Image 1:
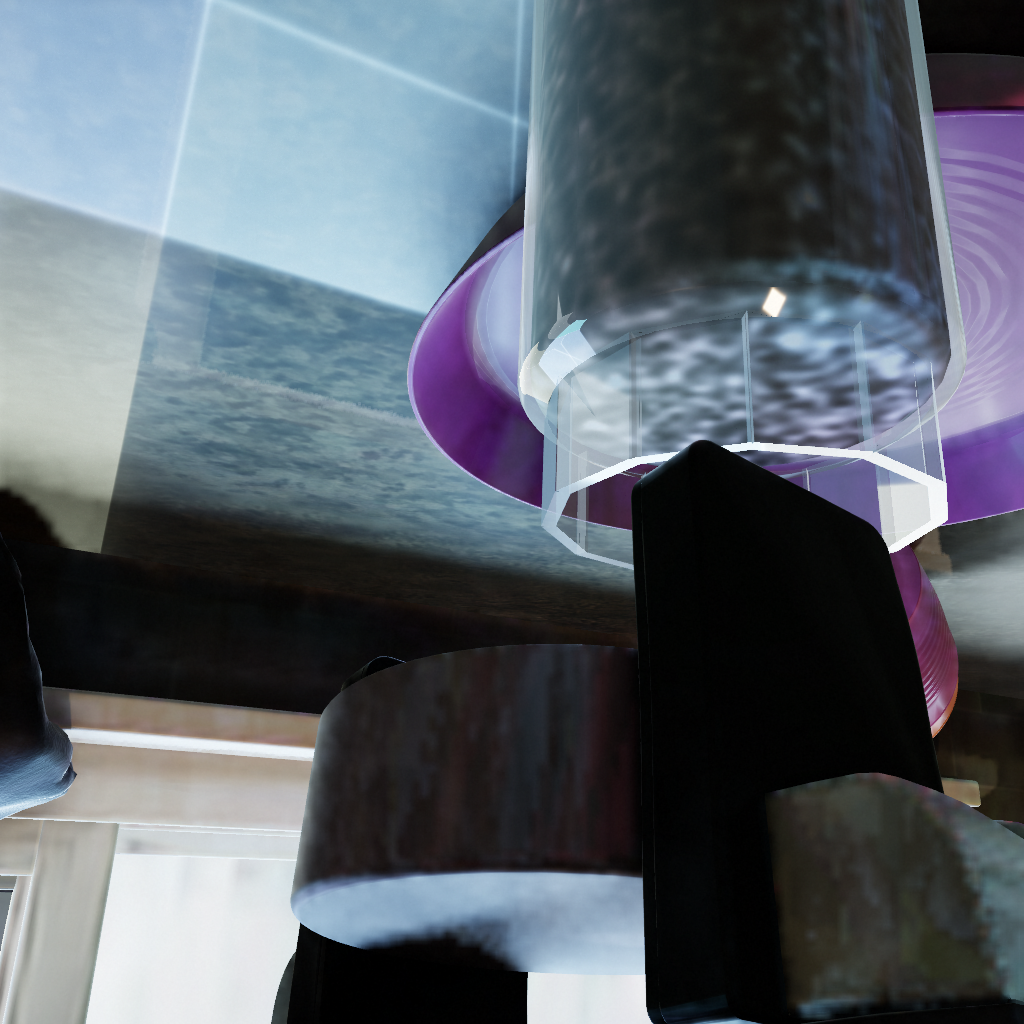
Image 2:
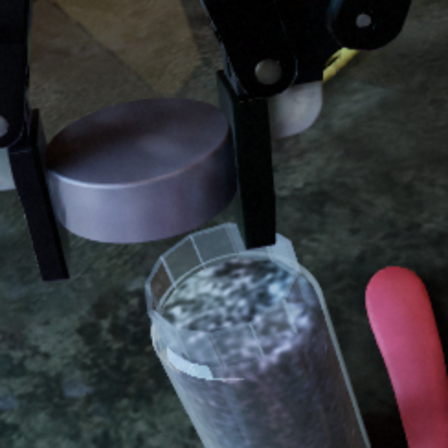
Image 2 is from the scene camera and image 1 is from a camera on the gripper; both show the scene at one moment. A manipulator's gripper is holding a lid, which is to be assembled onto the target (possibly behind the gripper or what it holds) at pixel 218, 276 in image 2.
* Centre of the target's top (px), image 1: x=736, y=523
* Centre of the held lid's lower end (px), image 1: x=565, y=749
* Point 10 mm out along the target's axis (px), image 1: x=741, y=627
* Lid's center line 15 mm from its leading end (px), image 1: x=563, y=935
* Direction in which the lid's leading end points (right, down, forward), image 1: [0.04, -0.83, 0.55]
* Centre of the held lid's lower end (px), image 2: x=144, y=193
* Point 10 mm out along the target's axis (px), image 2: x=206, y=247
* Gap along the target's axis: 21 mm
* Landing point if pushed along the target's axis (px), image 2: x=172, y=255
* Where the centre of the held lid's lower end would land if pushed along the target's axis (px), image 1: x=570, y=520

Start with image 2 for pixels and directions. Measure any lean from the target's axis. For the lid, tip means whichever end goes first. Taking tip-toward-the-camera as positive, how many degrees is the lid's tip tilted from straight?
7 degrees

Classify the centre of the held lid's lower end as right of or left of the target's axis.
Left

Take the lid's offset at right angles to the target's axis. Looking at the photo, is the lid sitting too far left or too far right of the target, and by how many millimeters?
Too far left, 8 mm

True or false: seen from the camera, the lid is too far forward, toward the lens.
False

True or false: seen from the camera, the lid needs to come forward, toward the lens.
True

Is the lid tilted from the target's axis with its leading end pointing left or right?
Left

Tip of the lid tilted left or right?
Left
